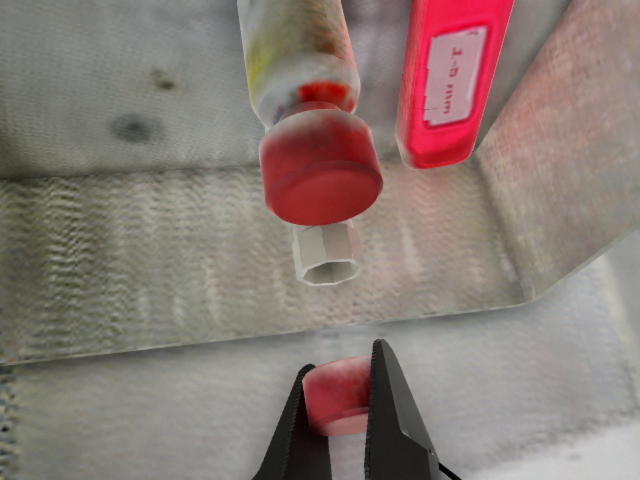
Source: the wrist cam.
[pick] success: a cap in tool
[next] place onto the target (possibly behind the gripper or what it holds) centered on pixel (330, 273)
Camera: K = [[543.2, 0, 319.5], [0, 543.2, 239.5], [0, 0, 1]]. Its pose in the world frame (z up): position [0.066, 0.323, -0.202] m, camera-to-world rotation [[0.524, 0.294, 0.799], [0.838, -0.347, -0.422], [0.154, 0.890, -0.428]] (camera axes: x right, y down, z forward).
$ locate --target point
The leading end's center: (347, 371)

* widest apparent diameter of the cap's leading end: 91 px
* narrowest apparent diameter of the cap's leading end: 27 px
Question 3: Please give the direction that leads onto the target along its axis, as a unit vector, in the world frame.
[0.00, 0.00, -1.00]
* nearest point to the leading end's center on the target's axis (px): (347, 365)
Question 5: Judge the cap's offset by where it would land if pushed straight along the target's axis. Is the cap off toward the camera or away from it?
away
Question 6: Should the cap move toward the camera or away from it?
toward
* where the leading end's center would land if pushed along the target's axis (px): (331, 282)
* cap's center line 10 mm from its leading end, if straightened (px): (354, 412)
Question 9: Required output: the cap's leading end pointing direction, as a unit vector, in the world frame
[0.07, -0.05, -1.00]
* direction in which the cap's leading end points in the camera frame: [-0.16, -0.85, 0.51]
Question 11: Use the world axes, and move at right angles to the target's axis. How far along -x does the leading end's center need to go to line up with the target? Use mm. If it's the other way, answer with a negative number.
5.8
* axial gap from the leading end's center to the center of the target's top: 24.2 mm
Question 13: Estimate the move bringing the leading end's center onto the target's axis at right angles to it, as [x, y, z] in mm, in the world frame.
[-5.8, 3.2, 0.0]
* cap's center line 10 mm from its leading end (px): (355, 412)
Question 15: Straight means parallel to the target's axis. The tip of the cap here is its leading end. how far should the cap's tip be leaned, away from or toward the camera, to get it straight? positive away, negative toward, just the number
-5°
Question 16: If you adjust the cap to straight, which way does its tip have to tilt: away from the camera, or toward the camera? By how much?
Toward the camera, 5 degrees
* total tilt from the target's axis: 5°
